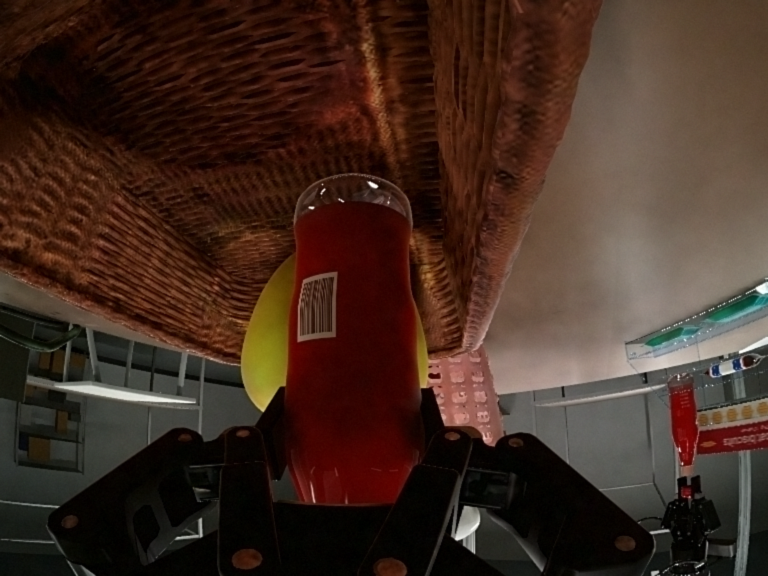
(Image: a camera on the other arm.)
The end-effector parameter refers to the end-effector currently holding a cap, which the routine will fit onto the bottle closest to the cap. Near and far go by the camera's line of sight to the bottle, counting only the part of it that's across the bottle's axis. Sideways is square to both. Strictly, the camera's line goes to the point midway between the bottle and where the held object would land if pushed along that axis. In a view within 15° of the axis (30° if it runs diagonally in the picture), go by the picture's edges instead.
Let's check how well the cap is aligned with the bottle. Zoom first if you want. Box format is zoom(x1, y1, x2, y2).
zoom(650, 430, 750, 530)
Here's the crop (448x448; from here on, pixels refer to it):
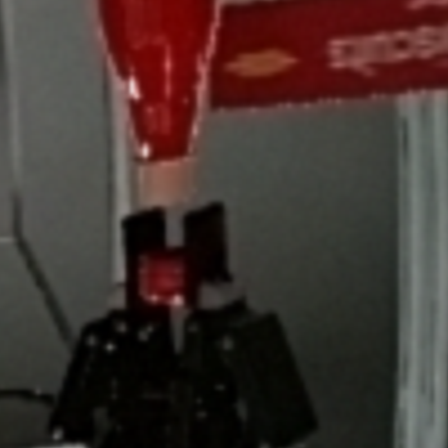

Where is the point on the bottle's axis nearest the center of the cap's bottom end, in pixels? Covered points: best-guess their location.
[167, 254]

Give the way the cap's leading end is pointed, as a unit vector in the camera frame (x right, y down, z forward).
[0.02, -0.92, 0.38]

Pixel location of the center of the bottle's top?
[166, 200]

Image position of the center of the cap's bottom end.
[174, 252]

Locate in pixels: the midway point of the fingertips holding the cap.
[172, 213]

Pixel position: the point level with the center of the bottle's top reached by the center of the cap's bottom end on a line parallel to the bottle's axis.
[173, 197]

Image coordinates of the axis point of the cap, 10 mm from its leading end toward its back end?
[174, 275]
